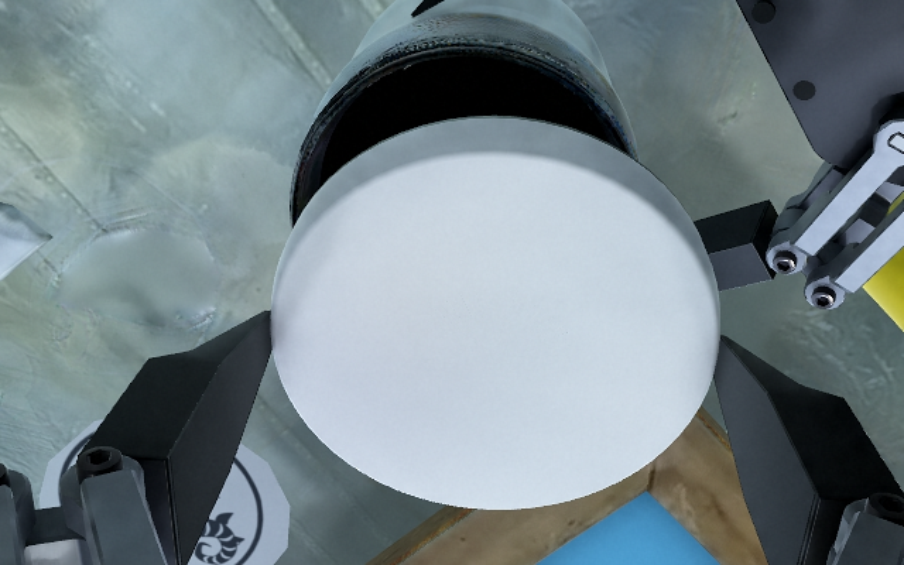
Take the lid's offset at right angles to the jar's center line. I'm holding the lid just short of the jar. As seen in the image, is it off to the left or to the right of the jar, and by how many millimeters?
To the right, 7 mm
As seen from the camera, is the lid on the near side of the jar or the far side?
far
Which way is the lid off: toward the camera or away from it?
Away from the camera, 4 mm.
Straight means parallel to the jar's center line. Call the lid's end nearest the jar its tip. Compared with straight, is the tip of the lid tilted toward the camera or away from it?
The tip is tilted 9° toward the camera.
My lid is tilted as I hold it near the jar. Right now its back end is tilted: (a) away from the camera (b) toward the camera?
a
